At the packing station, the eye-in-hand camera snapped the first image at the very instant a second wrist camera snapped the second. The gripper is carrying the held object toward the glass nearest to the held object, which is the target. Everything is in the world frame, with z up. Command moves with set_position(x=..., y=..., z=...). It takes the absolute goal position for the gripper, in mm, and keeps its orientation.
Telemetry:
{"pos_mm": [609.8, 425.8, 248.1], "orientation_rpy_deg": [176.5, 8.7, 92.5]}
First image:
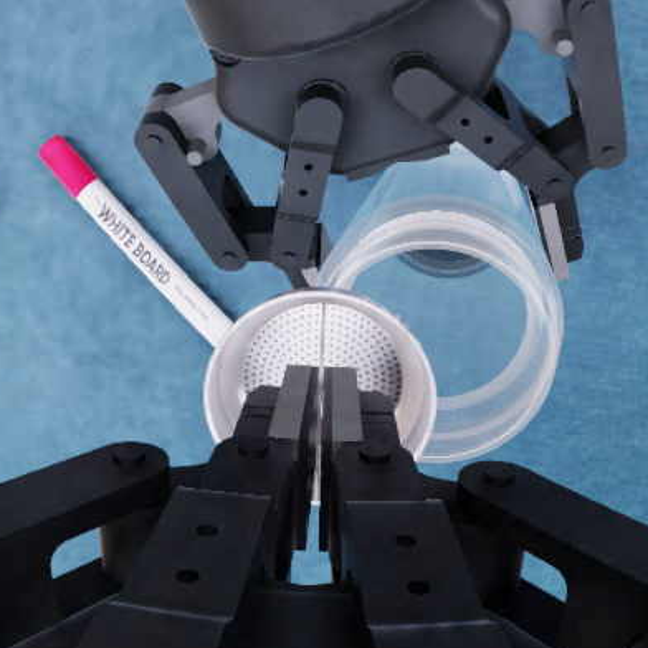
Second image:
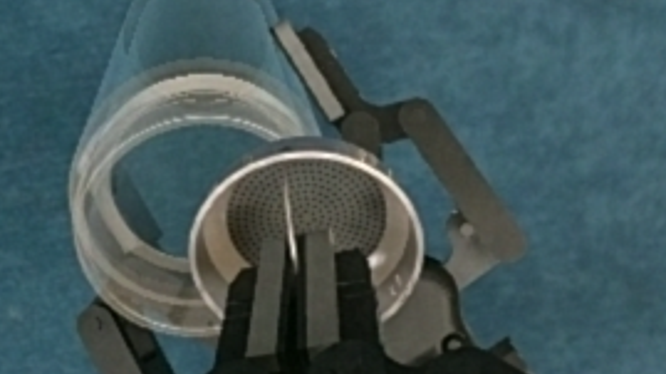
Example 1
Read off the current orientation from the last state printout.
[176.5, 8.7, 92.5]
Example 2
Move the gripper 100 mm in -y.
set_position(x=609.8, y=325.8, z=248.1)
